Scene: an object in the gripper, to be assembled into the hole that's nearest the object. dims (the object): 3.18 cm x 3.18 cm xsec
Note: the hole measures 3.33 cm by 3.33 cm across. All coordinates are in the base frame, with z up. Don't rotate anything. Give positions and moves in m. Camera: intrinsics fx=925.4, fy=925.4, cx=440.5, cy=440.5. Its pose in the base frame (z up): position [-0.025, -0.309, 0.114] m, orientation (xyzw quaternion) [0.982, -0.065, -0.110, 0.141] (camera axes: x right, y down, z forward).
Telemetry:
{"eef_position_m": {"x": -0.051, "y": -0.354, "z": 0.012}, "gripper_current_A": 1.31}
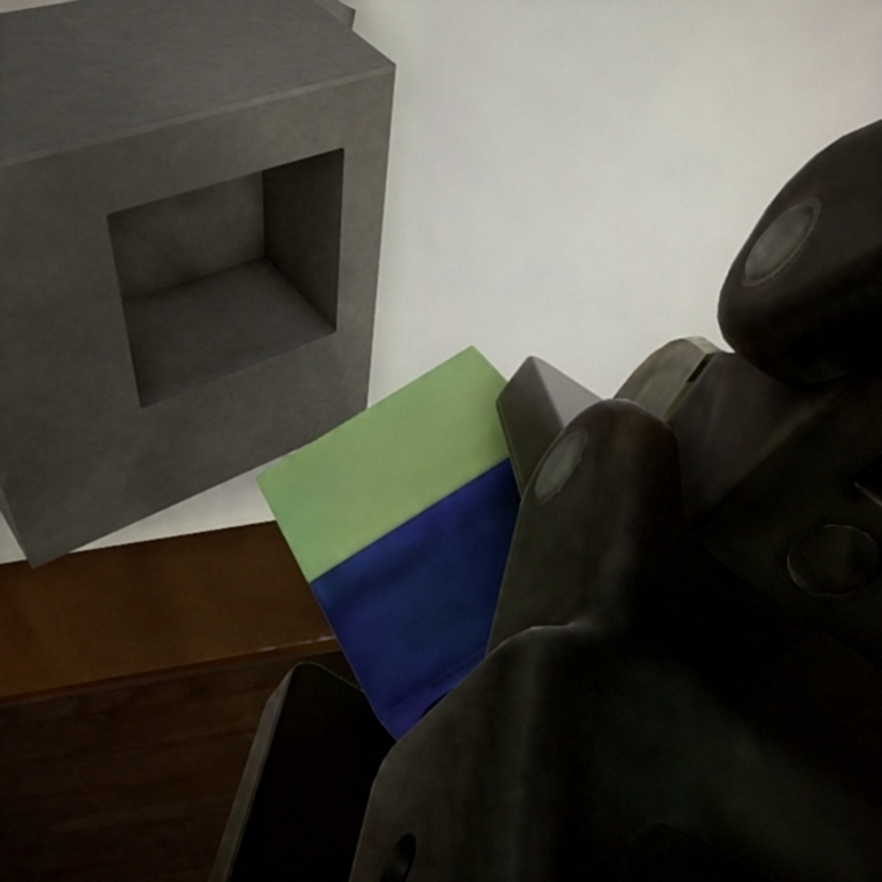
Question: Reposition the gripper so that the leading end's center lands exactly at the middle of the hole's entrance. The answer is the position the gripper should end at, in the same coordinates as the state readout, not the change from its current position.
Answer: {"x": -0.072, "y": -0.324, "z": 0.006}
